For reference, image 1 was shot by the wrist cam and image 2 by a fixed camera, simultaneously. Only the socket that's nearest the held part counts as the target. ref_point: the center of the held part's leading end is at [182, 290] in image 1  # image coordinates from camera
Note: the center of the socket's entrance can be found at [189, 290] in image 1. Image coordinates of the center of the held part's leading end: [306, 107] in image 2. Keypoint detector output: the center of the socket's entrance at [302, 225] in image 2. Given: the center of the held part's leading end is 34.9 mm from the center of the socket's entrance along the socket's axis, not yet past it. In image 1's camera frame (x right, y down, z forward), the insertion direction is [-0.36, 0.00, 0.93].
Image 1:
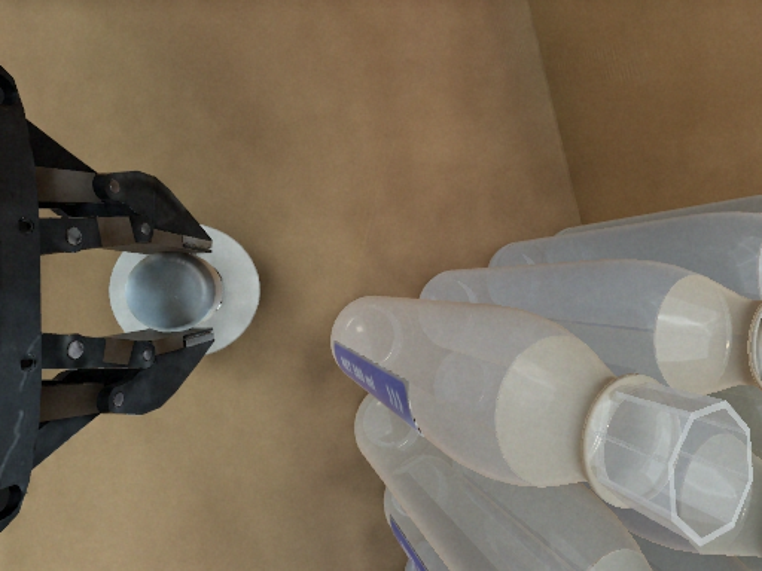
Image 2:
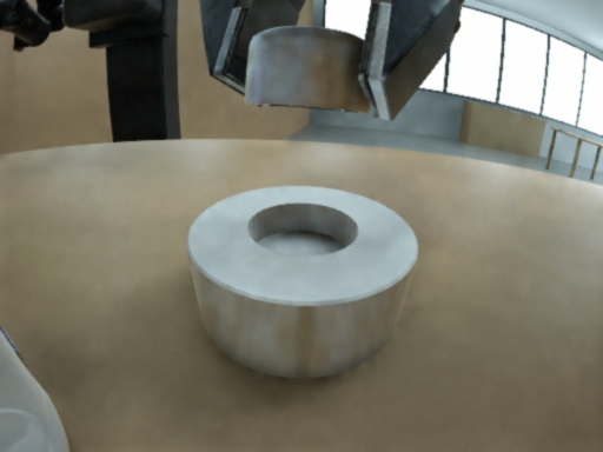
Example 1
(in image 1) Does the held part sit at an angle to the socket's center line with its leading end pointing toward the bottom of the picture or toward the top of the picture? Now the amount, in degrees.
0 deg
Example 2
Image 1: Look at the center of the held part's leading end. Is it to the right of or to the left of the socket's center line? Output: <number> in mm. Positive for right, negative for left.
0.8
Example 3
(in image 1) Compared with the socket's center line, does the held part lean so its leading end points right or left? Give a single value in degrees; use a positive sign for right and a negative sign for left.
7
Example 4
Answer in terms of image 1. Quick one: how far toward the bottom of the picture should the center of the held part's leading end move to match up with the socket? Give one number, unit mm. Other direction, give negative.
0.3
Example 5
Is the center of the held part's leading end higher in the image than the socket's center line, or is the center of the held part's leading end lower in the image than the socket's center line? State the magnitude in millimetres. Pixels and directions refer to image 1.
Higher, 0.3 mm
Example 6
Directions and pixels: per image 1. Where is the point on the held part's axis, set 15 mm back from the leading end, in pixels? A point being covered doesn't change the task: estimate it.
[171, 291]
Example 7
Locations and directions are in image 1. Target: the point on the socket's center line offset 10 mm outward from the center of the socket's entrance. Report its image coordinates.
[187, 290]
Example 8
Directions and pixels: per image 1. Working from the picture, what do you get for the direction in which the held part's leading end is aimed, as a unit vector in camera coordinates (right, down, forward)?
[-0.25, 0.00, 0.97]
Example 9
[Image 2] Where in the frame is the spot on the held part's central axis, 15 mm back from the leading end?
[311, 51]
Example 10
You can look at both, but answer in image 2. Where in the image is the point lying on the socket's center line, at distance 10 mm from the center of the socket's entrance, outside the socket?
[304, 194]
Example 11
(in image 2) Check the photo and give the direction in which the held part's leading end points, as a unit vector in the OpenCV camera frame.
[-0.08, 0.93, 0.37]
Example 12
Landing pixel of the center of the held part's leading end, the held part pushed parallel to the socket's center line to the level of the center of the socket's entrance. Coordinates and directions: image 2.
[302, 226]
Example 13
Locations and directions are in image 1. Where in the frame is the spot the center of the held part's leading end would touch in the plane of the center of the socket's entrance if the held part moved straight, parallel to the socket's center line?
[191, 289]
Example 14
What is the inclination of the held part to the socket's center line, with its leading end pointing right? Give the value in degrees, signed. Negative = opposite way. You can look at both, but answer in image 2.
-3
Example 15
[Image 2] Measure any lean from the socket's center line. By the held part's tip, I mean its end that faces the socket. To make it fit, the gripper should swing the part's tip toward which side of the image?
Right
